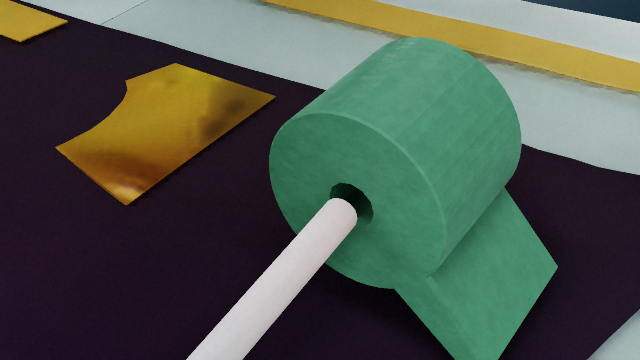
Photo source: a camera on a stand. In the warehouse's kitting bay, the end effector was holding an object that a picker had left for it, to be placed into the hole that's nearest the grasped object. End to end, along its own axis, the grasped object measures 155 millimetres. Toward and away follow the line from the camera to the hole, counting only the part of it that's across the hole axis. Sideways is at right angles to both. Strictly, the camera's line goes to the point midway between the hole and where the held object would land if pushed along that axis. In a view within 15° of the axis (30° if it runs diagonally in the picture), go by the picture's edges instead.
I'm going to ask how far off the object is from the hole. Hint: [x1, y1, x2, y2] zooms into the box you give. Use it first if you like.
[260, 150, 390, 280]
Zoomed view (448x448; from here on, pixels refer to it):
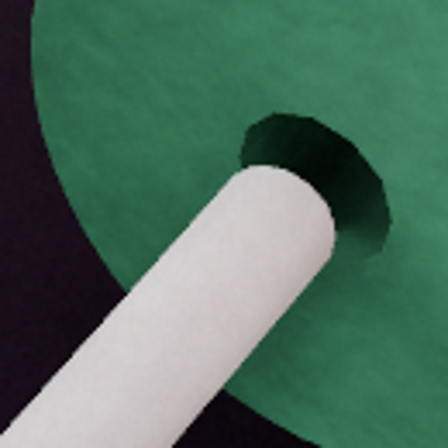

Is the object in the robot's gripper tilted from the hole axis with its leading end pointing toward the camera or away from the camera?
Toward

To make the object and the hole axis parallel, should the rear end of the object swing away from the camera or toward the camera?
Toward

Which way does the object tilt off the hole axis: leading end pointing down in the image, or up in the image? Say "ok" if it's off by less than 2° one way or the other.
Up

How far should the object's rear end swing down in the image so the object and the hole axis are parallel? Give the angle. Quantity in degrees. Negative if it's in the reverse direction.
-3.8

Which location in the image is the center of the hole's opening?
(314, 189)

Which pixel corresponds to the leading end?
(290, 207)

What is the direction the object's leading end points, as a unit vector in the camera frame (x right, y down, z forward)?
[0.56, -0.60, 0.57]

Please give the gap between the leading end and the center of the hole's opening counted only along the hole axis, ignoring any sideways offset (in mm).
2.3

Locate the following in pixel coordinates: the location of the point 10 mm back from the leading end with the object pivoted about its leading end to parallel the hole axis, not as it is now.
(207, 288)

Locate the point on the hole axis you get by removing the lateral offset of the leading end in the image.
(295, 207)

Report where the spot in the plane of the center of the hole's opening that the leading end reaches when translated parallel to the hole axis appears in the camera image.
(308, 188)

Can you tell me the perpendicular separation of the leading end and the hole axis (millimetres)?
0.5
